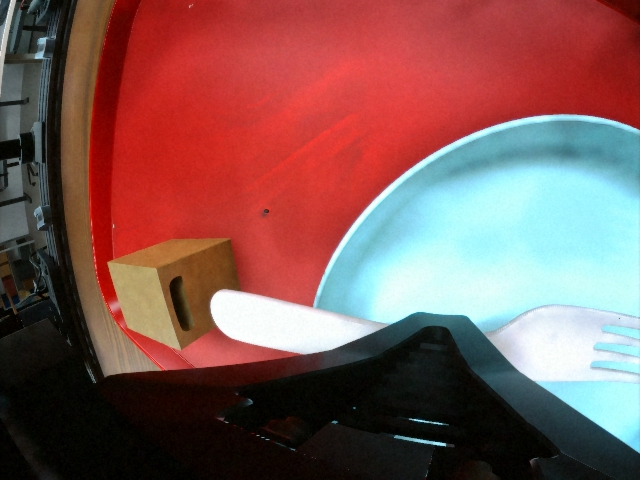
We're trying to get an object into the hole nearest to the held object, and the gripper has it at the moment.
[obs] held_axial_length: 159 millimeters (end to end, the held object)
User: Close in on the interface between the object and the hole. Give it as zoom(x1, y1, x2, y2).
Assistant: zoom(130, 150, 400, 420)
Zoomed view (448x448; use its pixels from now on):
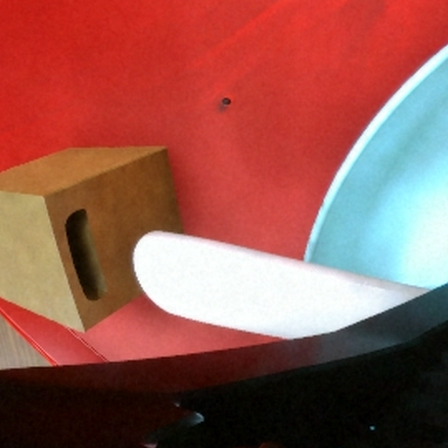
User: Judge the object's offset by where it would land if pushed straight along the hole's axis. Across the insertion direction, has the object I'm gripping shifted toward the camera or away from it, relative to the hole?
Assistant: It has shifted away from the camera.
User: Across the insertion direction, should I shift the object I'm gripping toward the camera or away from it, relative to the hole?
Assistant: I should shift it toward the camera.
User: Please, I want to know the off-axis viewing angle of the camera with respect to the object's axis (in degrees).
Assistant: 43°
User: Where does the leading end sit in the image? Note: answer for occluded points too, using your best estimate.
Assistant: (138, 268)
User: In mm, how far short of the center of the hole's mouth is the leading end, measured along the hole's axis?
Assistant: 14.4 mm
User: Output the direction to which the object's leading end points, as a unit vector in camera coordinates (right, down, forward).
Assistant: [-0.88, 0.00, 0.47]
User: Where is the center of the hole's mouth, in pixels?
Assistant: (85, 257)
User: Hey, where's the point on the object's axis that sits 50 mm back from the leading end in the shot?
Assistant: (312, 301)
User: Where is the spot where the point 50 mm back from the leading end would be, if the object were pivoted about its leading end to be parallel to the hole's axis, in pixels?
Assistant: (314, 299)
